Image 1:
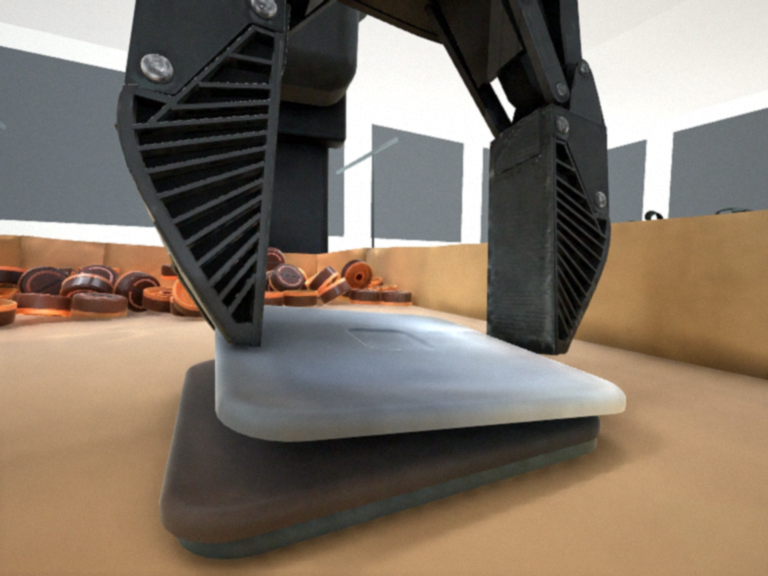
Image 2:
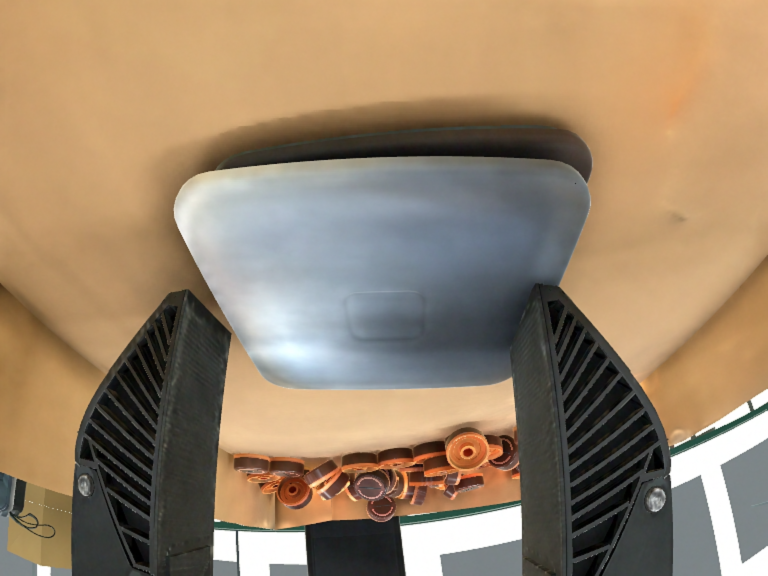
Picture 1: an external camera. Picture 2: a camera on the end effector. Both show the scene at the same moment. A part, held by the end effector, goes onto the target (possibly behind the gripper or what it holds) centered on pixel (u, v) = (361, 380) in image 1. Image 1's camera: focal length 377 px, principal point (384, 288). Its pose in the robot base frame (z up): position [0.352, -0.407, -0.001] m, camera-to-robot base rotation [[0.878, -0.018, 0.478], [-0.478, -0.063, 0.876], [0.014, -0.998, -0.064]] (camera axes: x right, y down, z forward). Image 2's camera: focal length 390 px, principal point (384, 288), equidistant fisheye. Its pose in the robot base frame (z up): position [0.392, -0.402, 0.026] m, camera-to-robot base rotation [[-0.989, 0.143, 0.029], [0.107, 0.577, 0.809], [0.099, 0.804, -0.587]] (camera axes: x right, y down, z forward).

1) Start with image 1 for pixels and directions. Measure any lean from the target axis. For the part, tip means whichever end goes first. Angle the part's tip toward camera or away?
toward
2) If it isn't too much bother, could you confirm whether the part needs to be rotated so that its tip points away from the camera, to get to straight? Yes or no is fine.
No
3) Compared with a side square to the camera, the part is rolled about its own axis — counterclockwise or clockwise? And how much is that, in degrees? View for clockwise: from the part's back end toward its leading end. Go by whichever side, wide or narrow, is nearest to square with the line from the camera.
counterclockwise, 27°
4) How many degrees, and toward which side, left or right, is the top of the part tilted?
7 degrees, right
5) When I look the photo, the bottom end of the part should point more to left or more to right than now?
right
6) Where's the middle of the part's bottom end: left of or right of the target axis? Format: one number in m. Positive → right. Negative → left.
+0.006
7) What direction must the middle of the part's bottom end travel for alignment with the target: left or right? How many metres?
left, 0.006 m
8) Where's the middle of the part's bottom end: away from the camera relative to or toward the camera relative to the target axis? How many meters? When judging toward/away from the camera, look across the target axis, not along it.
away, 0.002 m
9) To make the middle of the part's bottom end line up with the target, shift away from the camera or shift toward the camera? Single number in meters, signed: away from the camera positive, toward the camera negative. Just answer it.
-0.002
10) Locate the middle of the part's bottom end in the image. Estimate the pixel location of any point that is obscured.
(387, 351)
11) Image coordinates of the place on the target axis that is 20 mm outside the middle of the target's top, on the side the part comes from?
(361, 293)
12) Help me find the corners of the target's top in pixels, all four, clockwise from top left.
(189, 357), (420, 338), (625, 415), (147, 528)
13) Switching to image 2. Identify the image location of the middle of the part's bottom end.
(385, 306)
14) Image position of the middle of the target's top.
(410, 282)
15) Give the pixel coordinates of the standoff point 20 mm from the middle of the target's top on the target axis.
(423, 360)
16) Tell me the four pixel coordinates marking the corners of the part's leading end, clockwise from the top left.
(162, 178), (600, 163), (511, 376), (269, 381)
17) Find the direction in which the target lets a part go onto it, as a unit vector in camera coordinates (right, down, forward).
[-0.10, -0.80, 0.59]
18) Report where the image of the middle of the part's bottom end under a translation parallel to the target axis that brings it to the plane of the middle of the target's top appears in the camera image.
(382, 283)
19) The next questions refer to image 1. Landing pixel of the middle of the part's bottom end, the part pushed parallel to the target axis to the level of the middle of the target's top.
(387, 377)
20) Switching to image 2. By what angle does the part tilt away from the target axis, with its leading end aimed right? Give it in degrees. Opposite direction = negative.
+5
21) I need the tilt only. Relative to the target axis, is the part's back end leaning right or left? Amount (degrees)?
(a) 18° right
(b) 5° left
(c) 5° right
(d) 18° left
b
